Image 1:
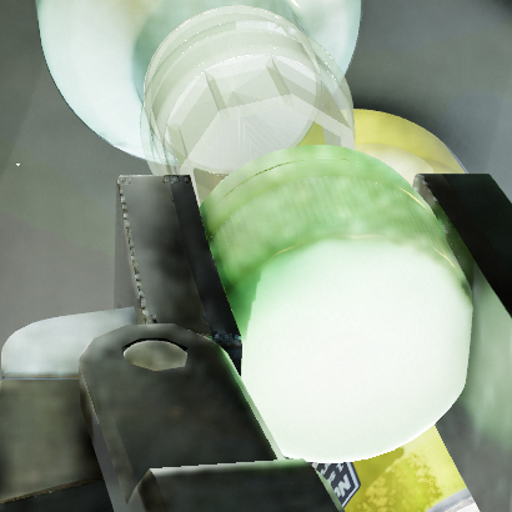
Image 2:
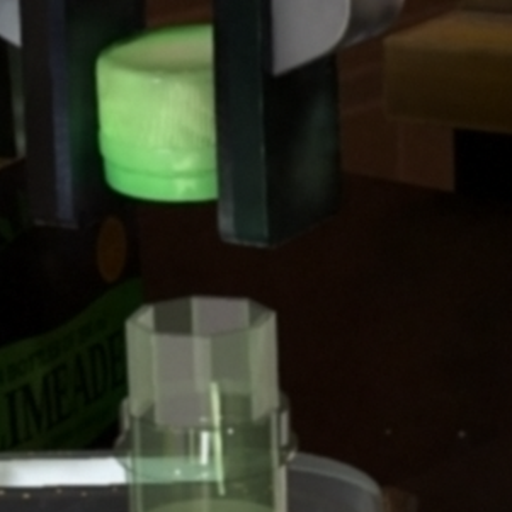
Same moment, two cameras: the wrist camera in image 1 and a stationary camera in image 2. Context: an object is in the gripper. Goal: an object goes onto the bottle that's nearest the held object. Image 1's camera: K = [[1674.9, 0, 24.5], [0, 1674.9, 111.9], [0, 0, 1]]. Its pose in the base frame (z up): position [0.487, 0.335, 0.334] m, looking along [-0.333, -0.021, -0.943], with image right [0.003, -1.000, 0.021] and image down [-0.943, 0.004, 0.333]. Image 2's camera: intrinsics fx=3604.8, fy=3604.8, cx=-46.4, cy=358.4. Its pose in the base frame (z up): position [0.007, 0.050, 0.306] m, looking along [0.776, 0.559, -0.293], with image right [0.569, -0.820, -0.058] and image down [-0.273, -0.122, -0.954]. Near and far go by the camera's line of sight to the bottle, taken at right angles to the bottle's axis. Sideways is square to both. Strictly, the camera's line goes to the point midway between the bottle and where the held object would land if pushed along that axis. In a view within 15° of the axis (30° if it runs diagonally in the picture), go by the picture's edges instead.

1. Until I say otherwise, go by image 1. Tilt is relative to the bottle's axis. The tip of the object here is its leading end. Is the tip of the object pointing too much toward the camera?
Yes

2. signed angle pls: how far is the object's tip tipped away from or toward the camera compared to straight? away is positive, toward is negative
-4.3°

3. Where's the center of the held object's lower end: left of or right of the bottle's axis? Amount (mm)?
right, 0.2 mm
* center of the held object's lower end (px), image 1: (306, 257)
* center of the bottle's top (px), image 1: (272, 182)
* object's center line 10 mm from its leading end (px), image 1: (326, 309)
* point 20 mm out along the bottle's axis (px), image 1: (304, 256)
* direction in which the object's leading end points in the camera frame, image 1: [-0.04, -0.40, 0.91]
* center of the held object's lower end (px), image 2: (196, 172)
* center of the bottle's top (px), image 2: (200, 316)
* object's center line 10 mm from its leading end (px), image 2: (191, 102)
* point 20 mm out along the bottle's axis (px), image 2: (195, 177)
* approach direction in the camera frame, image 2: [0.06, 0.95, 0.29]
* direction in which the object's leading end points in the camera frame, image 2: [0.09, 0.93, 0.36]
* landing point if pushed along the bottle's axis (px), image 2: (202, 316)
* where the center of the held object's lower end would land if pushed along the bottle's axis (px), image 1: (273, 180)
